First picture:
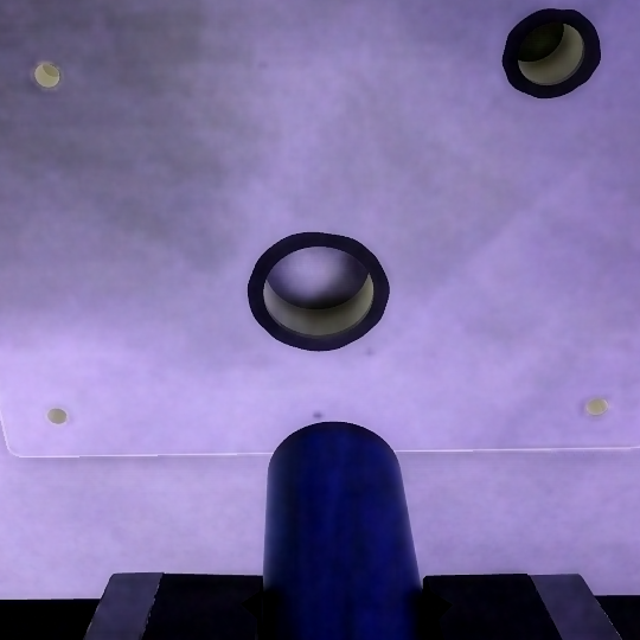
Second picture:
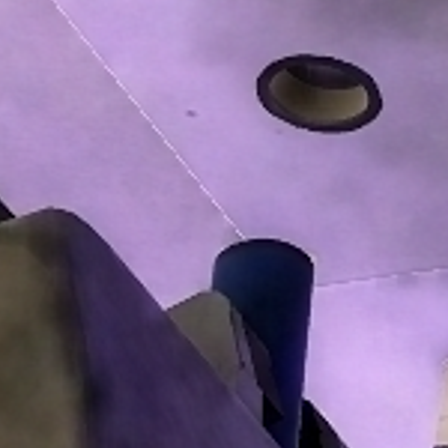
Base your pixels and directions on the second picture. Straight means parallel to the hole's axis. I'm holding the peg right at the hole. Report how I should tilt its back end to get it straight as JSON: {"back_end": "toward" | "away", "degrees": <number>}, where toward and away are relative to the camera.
{"back_end": "away", "degrees": 5}
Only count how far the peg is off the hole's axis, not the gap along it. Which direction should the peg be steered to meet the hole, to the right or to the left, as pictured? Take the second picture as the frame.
It should be steered to the right.
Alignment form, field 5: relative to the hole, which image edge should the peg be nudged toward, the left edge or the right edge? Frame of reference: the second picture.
Right edge
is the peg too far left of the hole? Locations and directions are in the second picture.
yes
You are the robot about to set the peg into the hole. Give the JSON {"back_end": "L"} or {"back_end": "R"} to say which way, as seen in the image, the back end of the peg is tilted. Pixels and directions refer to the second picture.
{"back_end": "R"}
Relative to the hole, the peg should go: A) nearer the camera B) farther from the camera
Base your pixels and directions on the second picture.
A
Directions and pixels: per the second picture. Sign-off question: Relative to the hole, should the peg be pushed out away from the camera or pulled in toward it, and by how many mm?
In toward the camera, 2 mm
